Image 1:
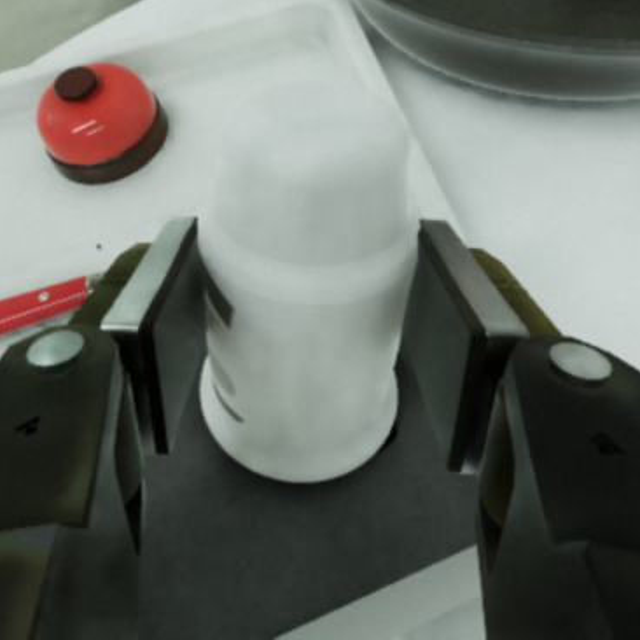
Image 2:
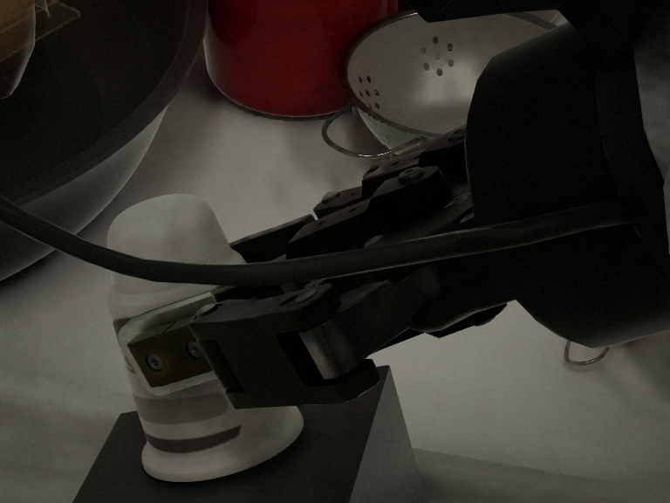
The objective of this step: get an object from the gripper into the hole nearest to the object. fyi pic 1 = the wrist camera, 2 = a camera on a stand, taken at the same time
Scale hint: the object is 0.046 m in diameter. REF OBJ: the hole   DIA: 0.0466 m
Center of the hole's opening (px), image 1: (314, 375)
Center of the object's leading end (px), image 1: (298, 382)
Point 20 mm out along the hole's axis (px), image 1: (319, 320)
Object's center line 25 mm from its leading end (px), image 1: (302, 310)
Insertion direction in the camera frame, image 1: [-0.01, 0.80, 0.60]
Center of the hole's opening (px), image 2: (221, 443)
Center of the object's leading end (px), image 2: (223, 442)
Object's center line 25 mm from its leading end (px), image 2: (199, 361)
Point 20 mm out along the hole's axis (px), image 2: (202, 379)
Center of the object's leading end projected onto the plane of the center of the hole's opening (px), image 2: (225, 450)
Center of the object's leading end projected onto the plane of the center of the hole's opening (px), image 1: (297, 389)
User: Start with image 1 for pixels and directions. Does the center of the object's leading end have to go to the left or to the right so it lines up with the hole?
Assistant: Right
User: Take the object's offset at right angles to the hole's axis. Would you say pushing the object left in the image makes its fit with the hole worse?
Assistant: Yes
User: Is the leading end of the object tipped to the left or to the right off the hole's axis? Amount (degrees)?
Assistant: 0 degrees
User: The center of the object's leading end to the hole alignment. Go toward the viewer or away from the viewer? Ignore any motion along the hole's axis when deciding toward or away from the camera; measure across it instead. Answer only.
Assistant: Away
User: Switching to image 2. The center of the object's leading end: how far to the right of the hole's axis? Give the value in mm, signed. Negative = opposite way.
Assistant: 0.5
